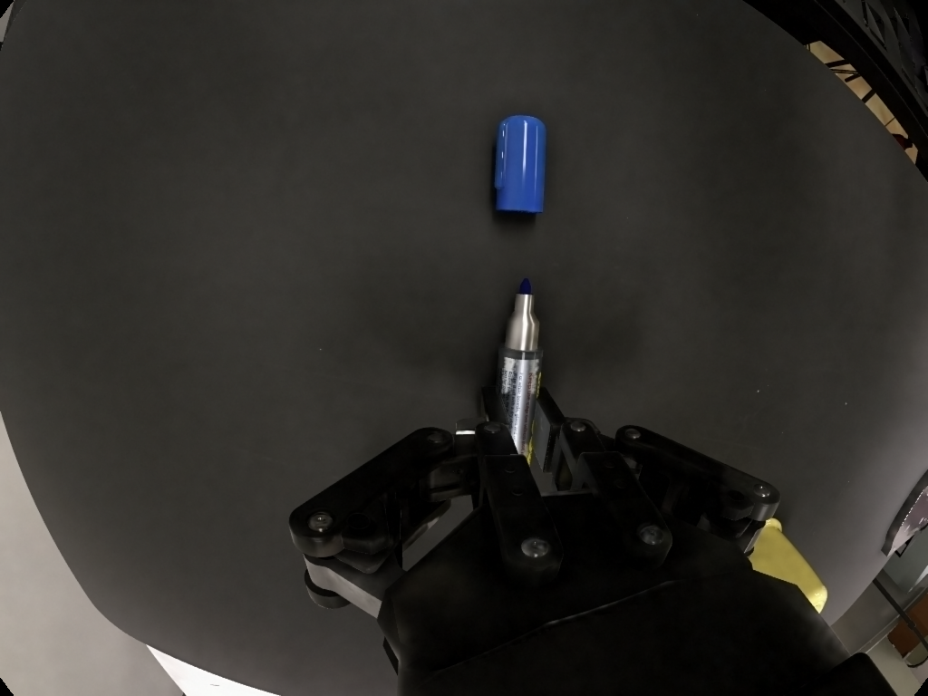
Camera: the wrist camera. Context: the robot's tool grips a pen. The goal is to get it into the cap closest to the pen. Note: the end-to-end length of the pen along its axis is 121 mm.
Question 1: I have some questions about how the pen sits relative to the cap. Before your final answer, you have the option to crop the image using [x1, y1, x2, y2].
[440, 180, 630, 370]
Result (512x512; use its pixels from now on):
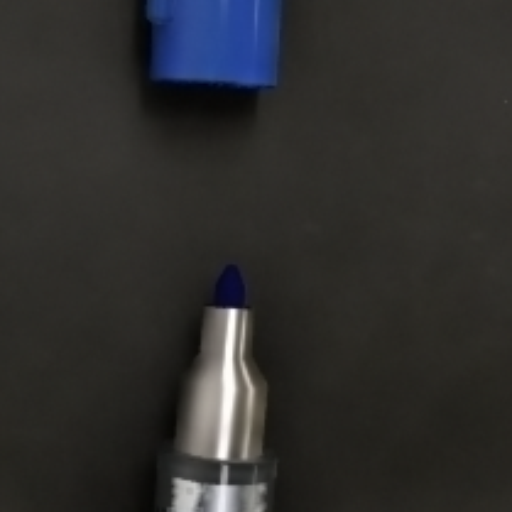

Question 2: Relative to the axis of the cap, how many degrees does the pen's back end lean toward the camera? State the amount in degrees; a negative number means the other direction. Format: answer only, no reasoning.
6

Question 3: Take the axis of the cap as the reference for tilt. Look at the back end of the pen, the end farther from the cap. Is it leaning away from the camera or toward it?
Toward it

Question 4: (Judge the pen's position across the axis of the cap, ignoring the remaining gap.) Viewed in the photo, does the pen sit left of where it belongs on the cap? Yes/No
No
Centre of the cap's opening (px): (213, 84)
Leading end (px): (232, 263)
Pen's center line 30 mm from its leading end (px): (216, 466)
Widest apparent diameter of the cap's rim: 95 px
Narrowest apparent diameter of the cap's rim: 3 px
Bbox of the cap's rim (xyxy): [166, 81, 260, 87]
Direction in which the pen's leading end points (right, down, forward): [0.05, -0.97, -0.23]
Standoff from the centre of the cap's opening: 25.5 mm
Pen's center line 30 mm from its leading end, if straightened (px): (216, 460)
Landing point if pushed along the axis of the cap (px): (243, 86)
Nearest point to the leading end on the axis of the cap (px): (202, 262)
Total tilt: 6°
